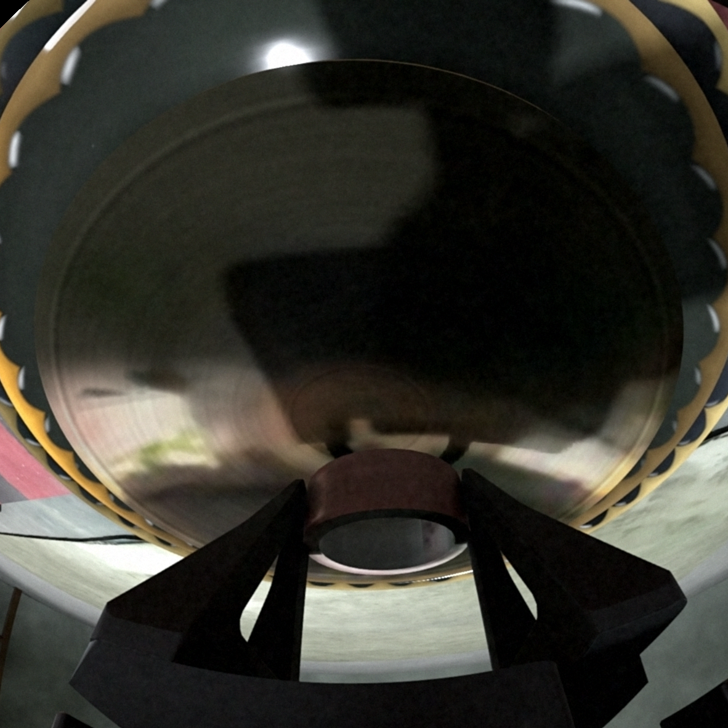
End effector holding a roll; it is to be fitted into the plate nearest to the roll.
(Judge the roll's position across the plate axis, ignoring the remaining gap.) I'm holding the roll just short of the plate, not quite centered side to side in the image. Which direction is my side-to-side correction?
Leftward.
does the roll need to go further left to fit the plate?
yes
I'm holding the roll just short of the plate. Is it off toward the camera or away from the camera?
It's off away from the camera.
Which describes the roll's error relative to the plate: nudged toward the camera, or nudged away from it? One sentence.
It's nudged away from the camera.
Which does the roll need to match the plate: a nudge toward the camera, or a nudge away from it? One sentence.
It needs a nudge toward the camera.
